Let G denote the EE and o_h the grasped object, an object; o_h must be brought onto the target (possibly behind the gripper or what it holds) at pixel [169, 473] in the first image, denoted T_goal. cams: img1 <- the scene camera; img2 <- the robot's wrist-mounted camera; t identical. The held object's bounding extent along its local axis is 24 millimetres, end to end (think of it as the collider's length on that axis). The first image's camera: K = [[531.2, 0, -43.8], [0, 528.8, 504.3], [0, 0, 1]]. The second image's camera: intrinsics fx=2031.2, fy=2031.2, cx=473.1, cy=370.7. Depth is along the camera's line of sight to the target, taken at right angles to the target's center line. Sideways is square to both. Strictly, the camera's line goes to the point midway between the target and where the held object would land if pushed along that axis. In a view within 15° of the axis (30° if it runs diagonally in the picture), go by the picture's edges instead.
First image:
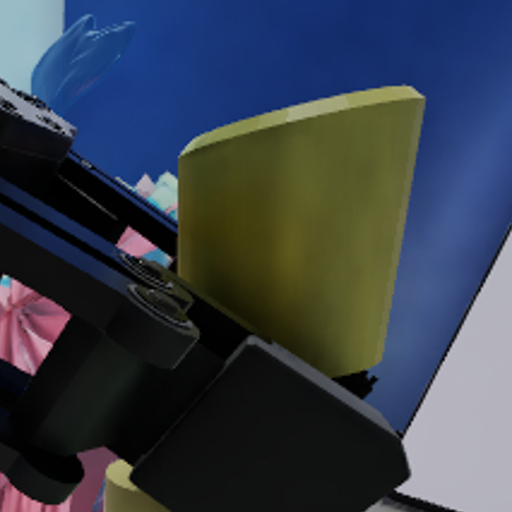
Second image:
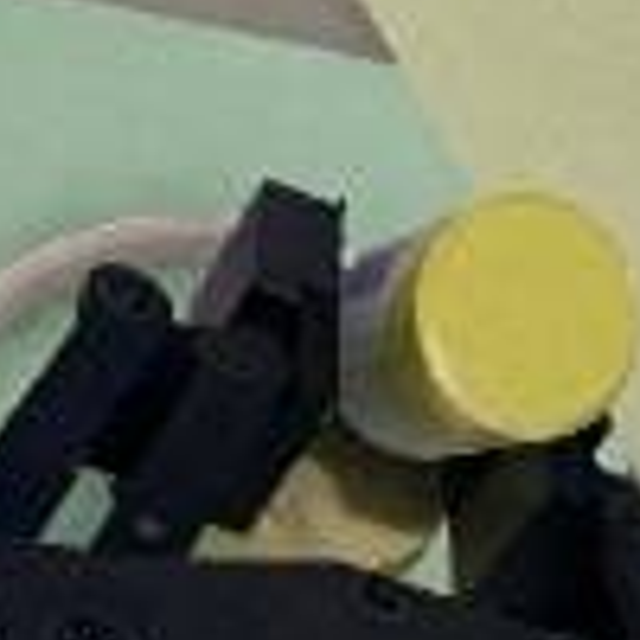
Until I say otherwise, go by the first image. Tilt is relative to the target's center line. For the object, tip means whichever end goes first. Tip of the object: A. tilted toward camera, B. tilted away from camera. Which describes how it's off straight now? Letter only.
B

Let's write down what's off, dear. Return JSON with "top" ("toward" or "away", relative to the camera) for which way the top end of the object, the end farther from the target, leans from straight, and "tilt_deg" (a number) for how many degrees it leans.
{"top": "toward", "tilt_deg": 4}

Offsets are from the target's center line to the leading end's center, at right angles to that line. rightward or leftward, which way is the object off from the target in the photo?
rightward

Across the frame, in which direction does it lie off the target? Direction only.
right

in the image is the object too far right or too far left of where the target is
too far right

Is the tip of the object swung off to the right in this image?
Yes.

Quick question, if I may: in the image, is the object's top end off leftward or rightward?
It is off 5° leftward.
